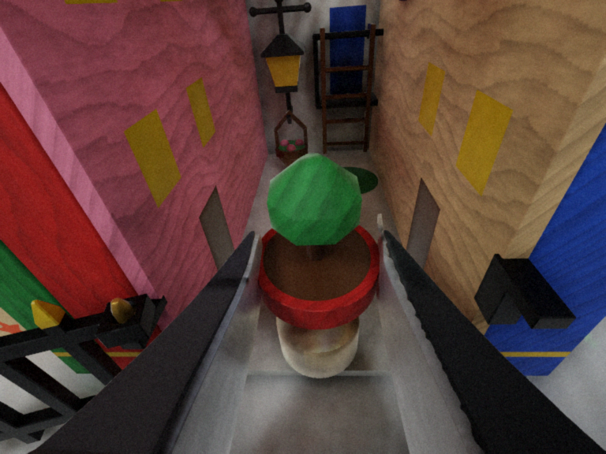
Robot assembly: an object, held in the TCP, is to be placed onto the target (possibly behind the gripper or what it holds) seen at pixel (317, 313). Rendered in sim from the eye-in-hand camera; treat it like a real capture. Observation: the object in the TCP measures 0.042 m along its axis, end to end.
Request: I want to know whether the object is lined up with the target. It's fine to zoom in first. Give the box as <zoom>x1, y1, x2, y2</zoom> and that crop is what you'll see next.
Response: <zoom>170, 80, 530, 440</zoom>
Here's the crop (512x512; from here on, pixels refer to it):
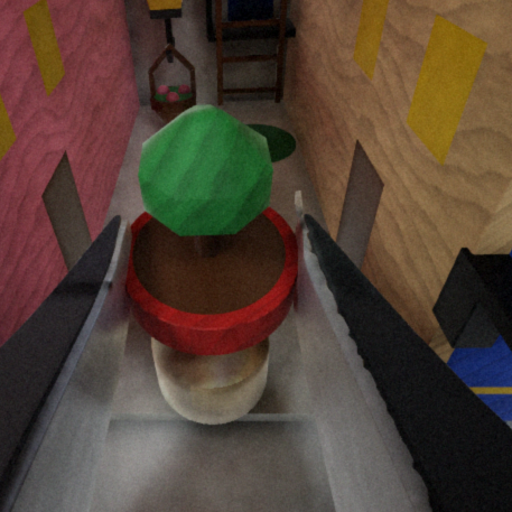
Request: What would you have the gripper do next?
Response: Tilt the object's upper end 6° farther from the camera, pivoting on its lower end. Shift the object 1.7 mm closer to the camera. Then slide it straight on.
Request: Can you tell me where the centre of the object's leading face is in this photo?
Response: [209, 277]
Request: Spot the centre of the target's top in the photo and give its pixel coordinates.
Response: [209, 332]
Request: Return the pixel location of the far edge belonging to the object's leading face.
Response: [205, 218]
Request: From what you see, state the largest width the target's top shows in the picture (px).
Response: 117
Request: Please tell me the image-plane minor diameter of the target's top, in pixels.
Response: 100
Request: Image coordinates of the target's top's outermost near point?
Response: [212, 388]
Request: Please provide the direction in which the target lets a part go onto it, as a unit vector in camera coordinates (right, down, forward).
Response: [0.07, 0.78, 0.62]
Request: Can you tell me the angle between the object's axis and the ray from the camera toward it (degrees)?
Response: 37
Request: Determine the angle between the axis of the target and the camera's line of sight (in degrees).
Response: 35
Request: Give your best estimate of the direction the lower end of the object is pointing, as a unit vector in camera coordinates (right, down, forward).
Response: [0.06, 0.72, 0.69]
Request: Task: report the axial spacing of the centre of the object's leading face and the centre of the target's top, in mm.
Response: 18.5
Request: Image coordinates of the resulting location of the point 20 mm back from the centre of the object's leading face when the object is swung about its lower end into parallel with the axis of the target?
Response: [205, 207]
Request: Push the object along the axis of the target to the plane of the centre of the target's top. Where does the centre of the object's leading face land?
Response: [211, 326]
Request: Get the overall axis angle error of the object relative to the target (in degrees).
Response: 6
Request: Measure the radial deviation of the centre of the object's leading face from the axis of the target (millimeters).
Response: 1.8
